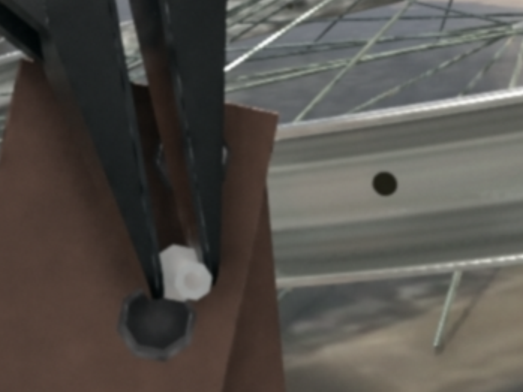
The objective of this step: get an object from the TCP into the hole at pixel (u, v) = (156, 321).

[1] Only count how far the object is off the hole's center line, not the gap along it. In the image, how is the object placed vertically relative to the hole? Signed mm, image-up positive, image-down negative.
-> +7.6 mm
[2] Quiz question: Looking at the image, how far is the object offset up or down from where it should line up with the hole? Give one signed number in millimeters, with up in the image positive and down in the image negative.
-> +7.6 mm
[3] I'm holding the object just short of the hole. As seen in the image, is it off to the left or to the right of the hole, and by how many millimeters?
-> To the right, 2.2 mm
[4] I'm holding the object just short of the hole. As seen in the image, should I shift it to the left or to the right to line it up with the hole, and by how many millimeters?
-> To the left, 2.2 mm
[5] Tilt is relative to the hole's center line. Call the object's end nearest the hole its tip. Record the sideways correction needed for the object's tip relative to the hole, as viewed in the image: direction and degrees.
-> Right, 7°
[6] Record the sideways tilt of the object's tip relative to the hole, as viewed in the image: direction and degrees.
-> Left, 7°
